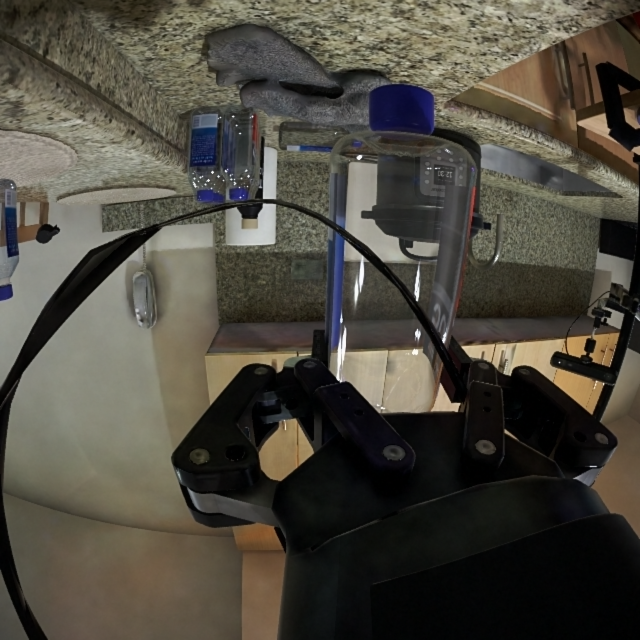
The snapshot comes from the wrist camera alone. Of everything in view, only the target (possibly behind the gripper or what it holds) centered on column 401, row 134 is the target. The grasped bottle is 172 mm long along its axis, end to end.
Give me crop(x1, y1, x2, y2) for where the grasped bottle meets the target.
crop(250, 10, 550, 310)
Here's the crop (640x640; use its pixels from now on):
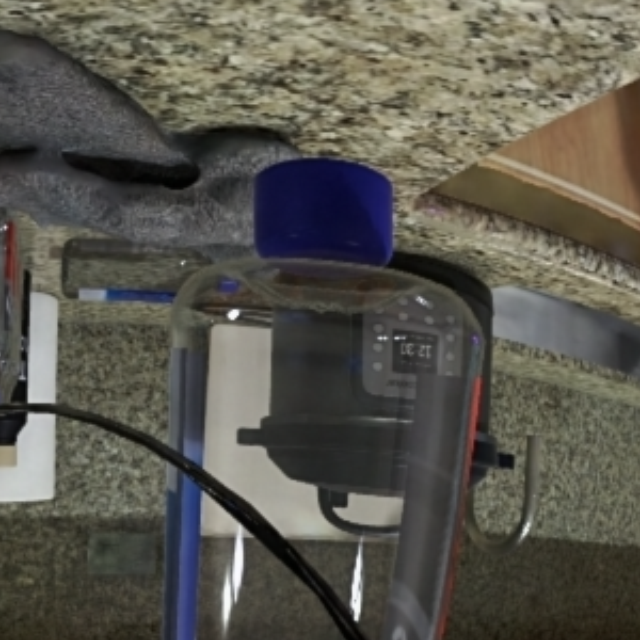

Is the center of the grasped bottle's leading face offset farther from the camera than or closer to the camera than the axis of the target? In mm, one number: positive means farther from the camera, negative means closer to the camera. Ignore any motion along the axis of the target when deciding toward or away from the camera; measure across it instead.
-8.4

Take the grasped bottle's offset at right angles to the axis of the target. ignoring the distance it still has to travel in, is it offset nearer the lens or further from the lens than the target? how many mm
nearer the lens, 8.4 mm

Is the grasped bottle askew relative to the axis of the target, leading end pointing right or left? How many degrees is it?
Right, 2°

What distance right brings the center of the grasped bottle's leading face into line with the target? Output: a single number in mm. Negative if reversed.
-0.4

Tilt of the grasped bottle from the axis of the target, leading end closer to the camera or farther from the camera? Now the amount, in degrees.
Closer, 8°

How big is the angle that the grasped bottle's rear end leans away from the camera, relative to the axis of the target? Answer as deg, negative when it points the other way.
8
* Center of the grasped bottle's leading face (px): (325, 276)
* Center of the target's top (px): (323, 264)
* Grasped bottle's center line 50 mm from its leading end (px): (310, 504)
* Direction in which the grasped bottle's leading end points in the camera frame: [0.02, -0.90, -0.43]
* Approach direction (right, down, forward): [0.03, -0.95, -0.30]
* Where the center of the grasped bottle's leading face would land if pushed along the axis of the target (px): (325, 254)
